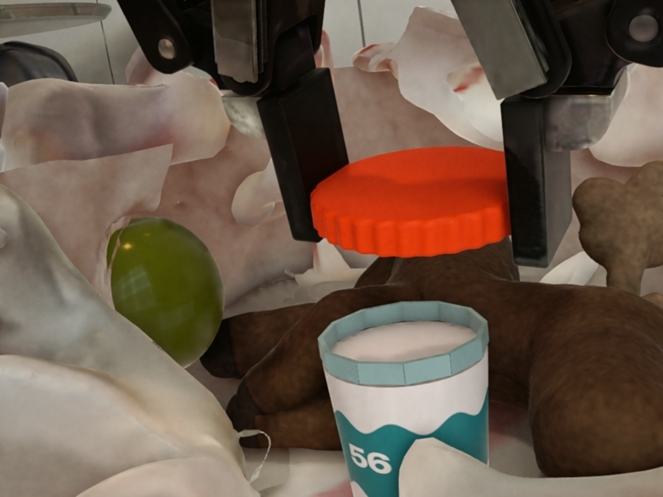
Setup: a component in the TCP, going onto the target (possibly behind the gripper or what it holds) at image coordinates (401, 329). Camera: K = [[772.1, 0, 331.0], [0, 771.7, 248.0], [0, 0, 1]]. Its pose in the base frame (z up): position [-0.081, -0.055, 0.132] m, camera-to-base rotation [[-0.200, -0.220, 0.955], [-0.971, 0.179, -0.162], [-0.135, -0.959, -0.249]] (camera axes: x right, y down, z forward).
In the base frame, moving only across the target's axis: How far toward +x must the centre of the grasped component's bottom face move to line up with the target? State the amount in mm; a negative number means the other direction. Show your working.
Move to the right ≈ -9.2 mm, along [-0.27, -0.96, 0.00]
Move further from the camera ≈ 21.3 mm, along [0.96, -0.27, 0.00]
x: -9.2 × -0.27 + 21.3 × 0.96 = 22.9 mm
Answer: 22.9
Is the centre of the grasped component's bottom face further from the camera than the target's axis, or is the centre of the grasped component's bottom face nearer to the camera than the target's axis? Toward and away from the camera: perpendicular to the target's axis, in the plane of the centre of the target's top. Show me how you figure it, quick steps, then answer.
Lower end at (424, 211), target at (401, 329)
Gap along the axis ≈ 36.6 mm
Pushed straight on, it lands at (440, 357)
Its miss has a component of 31.5 px nearer to the camera
Scale that way ≈ 1.47 px/mm
Offset = 31.5 / 1.47 = 21.4 mm
Answer: Nearer
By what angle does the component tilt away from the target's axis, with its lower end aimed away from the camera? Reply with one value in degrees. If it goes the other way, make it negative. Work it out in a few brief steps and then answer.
Lower end at (424, 211)
10 mm back along its center line: (421, 170)
If it were straight, that would be at (420, 168)
The difference has a component of 1.1 px nearer to the camera
At about 0.73 px/mm, that's 1.1 / 0.73 = 1.5 mm
Its rear end leans asin(1.5 / 10) = 9° that way, so its lower end points further from the camera
Answer: 9
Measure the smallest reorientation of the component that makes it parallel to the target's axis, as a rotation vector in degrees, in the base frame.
[2, 9, 0]
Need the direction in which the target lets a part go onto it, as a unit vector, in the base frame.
[0.00, 0.00, -1.00]
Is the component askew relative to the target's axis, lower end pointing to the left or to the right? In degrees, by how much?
1 deg left
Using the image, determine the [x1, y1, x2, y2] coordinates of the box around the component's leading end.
[314, 174, 540, 259]
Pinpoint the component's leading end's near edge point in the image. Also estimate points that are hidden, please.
(433, 257)
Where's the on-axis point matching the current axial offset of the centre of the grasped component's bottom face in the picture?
(385, 197)
